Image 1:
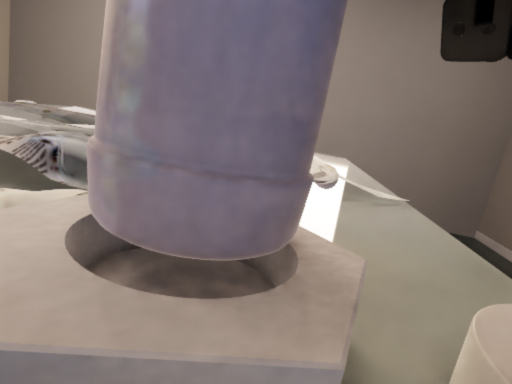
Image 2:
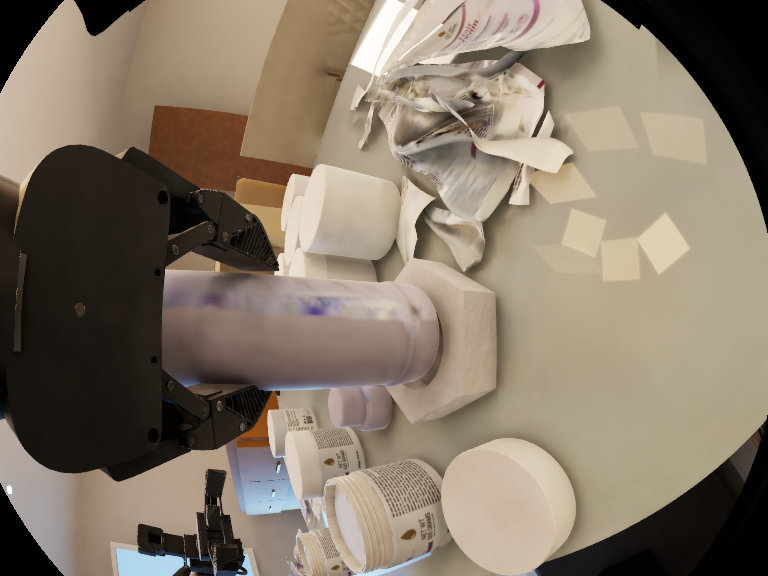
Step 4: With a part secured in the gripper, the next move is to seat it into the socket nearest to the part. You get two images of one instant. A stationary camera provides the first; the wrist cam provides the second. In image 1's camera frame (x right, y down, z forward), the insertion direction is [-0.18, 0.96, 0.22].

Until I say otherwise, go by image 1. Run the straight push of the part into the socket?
No. Shift the part 1.4 mm left and 8.5 mm to the near side. Then guide it straight in.
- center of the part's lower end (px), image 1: (196, 221)
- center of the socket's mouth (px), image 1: (190, 238)
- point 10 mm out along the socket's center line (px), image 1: (194, 210)
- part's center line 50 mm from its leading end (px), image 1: (218, 82)
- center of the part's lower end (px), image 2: (411, 333)
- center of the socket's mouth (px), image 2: (411, 341)
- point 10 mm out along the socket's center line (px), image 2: (400, 341)
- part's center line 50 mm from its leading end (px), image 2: (351, 333)
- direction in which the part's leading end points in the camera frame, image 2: [0.87, 0.07, 0.49]
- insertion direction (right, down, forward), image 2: [0.87, 0.07, 0.49]
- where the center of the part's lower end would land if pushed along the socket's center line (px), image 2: (415, 333)
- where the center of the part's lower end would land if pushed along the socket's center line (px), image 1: (195, 230)
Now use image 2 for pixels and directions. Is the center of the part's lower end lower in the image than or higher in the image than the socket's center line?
higher
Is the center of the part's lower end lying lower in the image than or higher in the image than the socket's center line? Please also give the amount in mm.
higher, 6.5 mm
